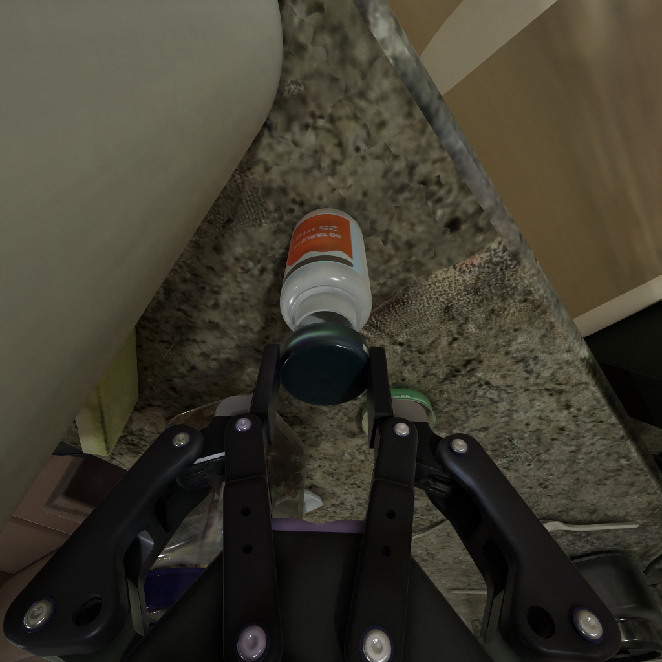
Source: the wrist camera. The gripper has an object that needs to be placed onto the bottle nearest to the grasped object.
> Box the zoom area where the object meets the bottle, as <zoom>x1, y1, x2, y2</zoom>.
<zoom>240, 260, 370, 390</zoom>
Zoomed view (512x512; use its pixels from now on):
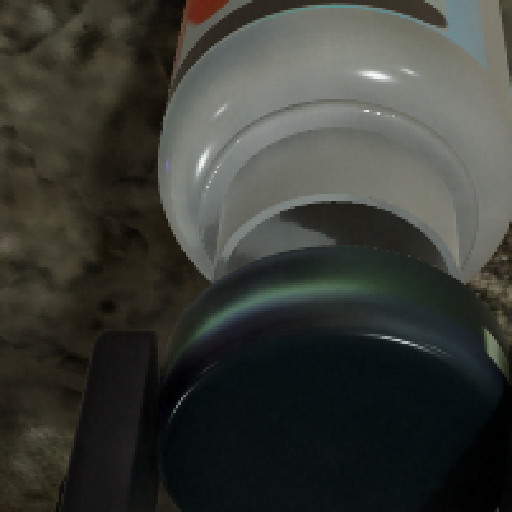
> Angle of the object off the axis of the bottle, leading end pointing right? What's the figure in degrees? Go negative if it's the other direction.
-1.0
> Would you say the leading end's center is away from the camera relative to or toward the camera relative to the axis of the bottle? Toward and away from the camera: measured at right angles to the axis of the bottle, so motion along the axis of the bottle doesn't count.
toward
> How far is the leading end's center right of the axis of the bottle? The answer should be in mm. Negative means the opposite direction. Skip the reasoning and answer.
0.4
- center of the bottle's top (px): (336, 294)
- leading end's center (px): (337, 378)
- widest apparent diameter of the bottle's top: 250 px
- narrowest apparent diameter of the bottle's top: 190 px
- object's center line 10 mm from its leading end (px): (338, 441)
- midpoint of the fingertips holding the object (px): (338, 392)
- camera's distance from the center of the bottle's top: 18.7 cm
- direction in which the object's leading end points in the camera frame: [-0.01, -0.64, 0.76]
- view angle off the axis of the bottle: 40.0°
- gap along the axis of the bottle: 19.4 mm
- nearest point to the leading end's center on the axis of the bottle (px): (334, 401)
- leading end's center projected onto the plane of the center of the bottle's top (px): (340, 271)
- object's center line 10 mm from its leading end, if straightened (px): (336, 441)
